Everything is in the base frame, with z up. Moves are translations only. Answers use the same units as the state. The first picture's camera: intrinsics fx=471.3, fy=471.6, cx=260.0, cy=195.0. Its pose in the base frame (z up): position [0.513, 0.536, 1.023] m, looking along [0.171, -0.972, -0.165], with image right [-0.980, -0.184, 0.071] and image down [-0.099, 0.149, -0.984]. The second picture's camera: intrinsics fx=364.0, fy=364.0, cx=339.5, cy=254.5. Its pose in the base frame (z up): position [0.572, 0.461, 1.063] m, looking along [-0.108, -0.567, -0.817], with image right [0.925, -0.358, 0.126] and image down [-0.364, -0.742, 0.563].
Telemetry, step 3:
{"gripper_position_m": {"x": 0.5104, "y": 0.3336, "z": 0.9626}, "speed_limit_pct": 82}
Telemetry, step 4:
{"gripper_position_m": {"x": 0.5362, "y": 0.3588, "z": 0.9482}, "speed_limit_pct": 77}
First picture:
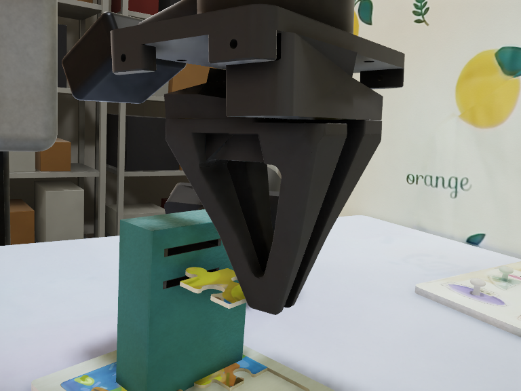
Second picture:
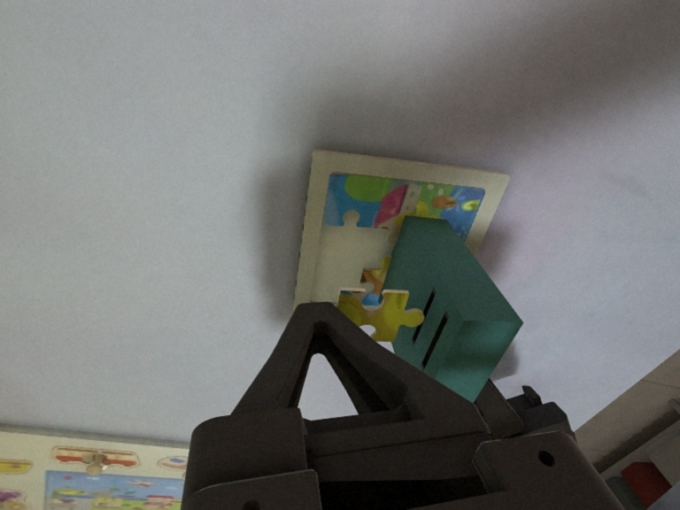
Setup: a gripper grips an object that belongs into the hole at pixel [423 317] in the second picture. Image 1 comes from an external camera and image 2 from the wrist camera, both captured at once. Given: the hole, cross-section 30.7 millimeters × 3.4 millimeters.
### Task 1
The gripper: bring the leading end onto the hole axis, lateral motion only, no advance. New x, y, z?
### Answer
{"x": 0.5332, "y": 0.3540, "z": 0.9419}
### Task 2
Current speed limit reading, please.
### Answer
77%
